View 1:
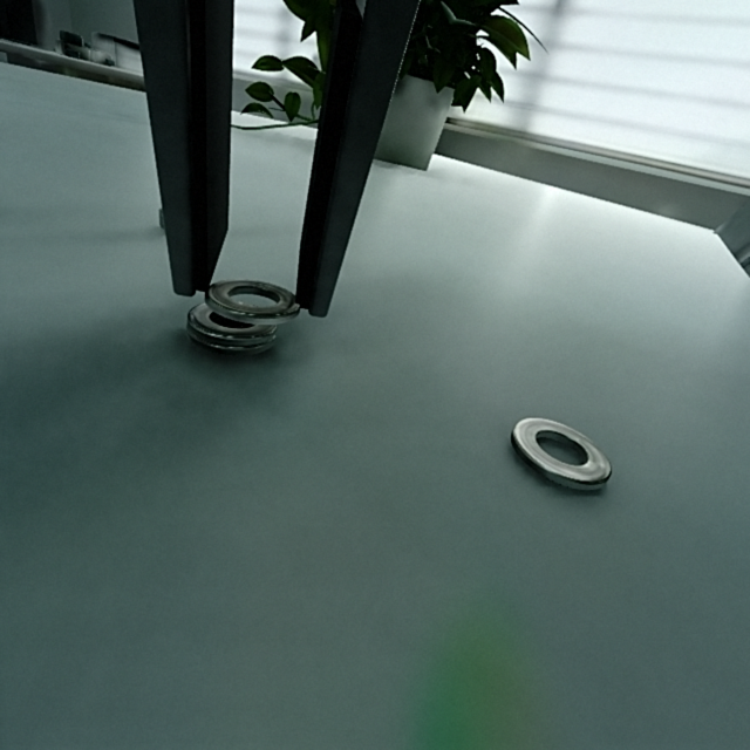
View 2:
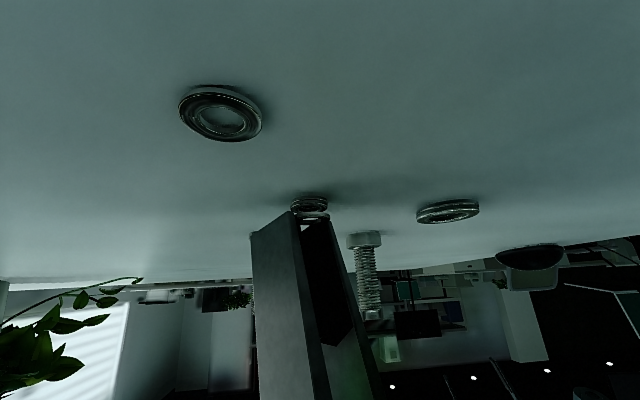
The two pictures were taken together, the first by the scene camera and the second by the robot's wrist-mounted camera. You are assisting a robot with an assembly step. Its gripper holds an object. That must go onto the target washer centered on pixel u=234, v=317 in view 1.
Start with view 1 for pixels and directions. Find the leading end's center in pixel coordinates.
[253, 304]
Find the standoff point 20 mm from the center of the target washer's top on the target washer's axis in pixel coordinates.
[240, 228]
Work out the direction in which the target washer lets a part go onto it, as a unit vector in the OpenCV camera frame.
[-0.22, 0.85, 0.48]
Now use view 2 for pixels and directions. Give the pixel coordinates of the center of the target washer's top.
[309, 209]
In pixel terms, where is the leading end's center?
[310, 217]
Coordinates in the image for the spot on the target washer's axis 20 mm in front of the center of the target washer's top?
[310, 247]
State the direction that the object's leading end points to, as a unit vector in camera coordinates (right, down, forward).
[-0.06, -0.94, 0.32]
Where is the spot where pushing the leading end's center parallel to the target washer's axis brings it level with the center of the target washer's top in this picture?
[309, 205]
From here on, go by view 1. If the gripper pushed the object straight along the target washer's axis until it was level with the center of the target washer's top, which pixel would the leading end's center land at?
[251, 328]
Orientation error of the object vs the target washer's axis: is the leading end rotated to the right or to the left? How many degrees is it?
left, 0.1°
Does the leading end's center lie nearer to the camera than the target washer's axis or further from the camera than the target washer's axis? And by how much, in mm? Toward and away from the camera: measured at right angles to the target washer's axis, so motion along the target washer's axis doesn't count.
nearer, 5 mm
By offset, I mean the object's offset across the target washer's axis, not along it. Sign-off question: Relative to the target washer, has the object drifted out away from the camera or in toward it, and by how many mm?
In toward the camera, 5 mm
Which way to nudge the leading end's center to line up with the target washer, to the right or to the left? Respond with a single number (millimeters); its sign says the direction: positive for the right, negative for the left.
-4
